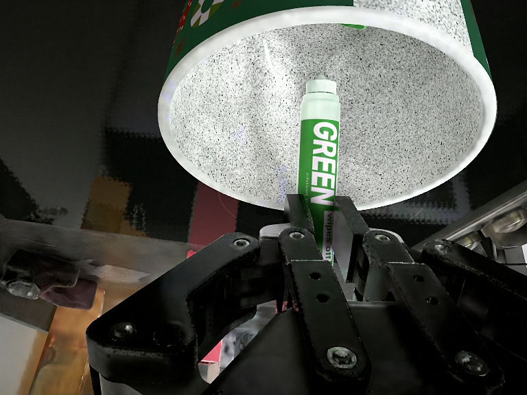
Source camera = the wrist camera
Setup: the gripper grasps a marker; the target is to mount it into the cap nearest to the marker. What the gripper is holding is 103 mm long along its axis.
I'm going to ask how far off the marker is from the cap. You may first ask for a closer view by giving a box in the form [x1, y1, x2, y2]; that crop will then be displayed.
[180, 0, 400, 220]
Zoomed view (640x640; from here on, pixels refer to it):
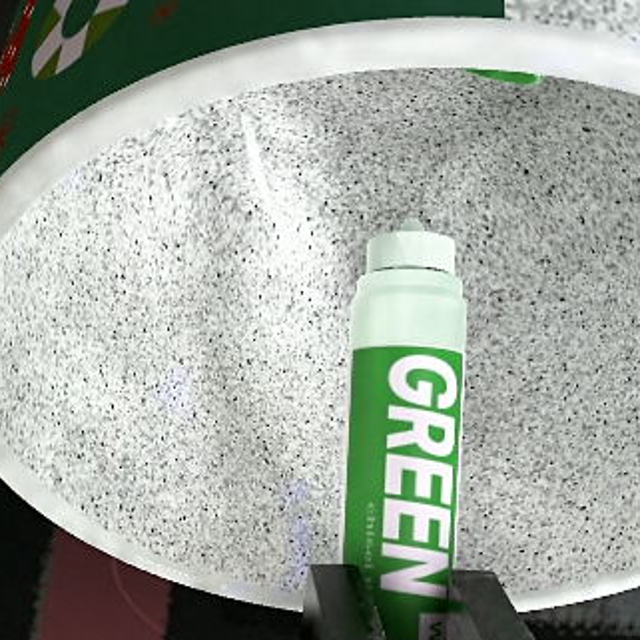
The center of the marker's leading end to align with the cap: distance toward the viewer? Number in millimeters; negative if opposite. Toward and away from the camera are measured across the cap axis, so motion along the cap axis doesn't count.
1.1
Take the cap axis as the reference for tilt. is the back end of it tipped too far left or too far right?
right
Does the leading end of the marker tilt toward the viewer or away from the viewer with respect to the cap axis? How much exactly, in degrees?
Away, 13 degrees
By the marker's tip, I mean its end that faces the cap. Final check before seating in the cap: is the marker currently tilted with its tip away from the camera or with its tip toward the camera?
It is tilted with its tip 13° away from the camera.
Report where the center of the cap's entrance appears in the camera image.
(489, 67)
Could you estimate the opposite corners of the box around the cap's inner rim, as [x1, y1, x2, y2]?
[442, 51, 537, 83]
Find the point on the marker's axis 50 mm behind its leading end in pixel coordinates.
(396, 543)
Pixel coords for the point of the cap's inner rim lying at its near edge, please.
(492, 57)
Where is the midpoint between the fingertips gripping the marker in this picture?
(393, 628)
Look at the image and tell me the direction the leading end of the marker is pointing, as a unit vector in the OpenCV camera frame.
[0.04, -1.00, -0.03]
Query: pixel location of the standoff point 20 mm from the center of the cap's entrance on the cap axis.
(446, 205)
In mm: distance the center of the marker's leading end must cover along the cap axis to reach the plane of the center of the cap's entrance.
23.2 mm
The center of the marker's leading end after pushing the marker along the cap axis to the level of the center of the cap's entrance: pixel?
(460, 61)
